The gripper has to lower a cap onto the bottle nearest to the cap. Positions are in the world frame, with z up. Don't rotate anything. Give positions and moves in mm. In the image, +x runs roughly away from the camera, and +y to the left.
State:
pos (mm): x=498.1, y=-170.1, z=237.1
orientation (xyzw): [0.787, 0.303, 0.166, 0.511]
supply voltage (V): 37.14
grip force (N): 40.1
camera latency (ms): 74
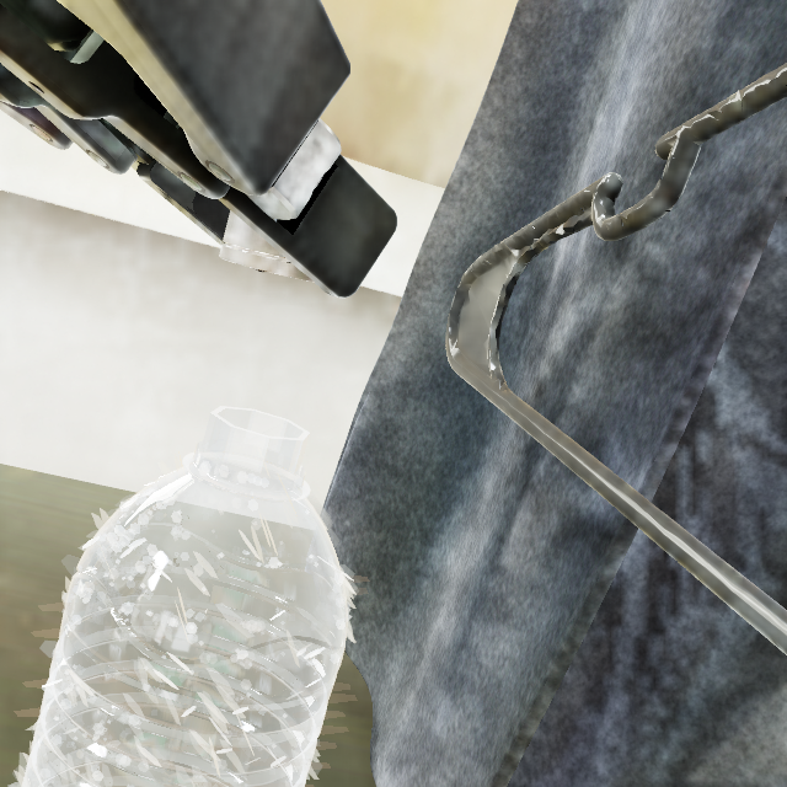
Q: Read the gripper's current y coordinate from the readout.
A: -170.1 mm
